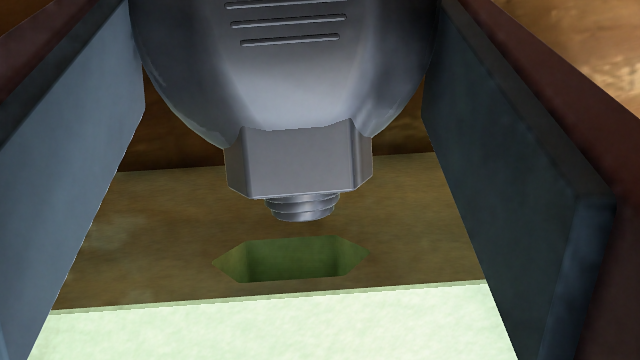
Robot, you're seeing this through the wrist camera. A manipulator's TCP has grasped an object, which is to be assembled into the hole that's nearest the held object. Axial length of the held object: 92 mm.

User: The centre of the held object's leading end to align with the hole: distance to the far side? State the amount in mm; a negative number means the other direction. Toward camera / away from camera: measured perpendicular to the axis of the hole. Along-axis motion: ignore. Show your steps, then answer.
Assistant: Leading end at (302, 212), hole at (291, 256)
Gap along the axis ≈ 9.2 mm
Pushed straight in, it lands at (306, 268)
Its miss has a component of 12.1 px to the near side
Scale that way ≈ 2.17 px/mm
Offset = 12.1 / 2.17 = 5.6 mm
=> 5.6

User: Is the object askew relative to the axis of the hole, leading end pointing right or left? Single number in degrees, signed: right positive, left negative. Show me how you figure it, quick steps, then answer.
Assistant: Leading end at (302, 212)
30 mm back along its center line: (287, 15)
If it were straight, that would be at (290, 15)
The difference has a component of 3.1 px left
At about 6.89 px/mm, that's 3.1 / 6.89 = 0.4 mm
Its rear end leans asin(0.4 / 30) = 1° that way, so its leading end points right
=> 1

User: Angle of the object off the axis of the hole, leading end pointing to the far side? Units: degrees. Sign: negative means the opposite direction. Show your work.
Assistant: If it were straight, the object would be seen about 74° from end-on
It's seen about 72° from end-on
Its rear end leans 74 - 72 = 2° to the near side, so its leading end points to the far side
=> 2

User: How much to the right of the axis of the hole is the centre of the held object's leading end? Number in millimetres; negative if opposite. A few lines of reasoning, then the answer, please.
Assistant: Leading end at (302, 212), hole at (291, 256)
Gap along the axis ≈ 9.2 mm
Pushed straight in, it lands at (306, 268)
Its miss has a component of 14.4 px right
Scale that way ≈ 6.13 px/mm
Offset = 14.4 / 6.13 = 2.3 mm
=> 2.3

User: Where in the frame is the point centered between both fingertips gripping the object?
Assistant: (285, 52)

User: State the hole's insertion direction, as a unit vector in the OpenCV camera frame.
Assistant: [0.05, 0.97, 0.24]

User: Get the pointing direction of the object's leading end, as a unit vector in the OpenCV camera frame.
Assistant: [0.07, 0.96, 0.26]

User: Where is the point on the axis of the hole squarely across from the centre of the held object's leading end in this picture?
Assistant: (287, 203)
